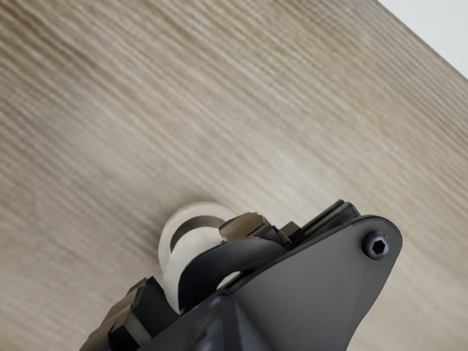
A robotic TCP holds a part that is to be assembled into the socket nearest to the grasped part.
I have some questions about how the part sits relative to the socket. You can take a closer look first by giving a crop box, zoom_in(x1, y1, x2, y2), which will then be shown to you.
zoom_in(120, 180, 250, 310)
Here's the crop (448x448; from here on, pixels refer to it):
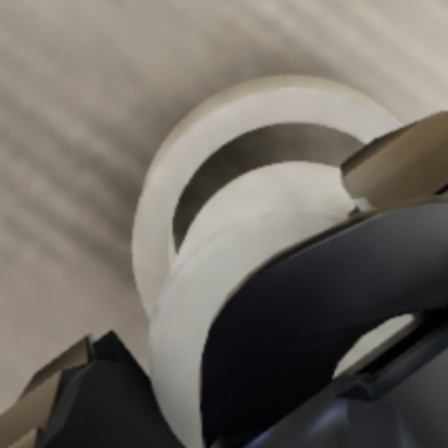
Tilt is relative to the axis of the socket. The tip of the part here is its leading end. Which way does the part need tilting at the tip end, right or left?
Left
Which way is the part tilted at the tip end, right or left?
Right
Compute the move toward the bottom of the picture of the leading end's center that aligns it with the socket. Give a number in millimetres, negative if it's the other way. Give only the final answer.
-1.7
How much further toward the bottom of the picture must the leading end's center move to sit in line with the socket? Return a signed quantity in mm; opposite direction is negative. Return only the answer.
-1.7
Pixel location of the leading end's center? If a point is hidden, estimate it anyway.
[297, 279]
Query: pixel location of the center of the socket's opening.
[294, 246]
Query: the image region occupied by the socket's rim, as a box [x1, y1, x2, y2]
[168, 123, 417, 368]
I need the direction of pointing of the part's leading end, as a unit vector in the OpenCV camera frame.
[-0.05, -0.04, 1.00]
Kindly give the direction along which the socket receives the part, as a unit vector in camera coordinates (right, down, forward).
[-0.13, -0.05, 0.99]
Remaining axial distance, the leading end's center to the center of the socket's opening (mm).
Hard to tell from nearly end-on: about 2 to 22 mm. A side view would settle it.
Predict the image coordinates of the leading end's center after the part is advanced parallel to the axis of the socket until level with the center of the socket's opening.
[292, 259]
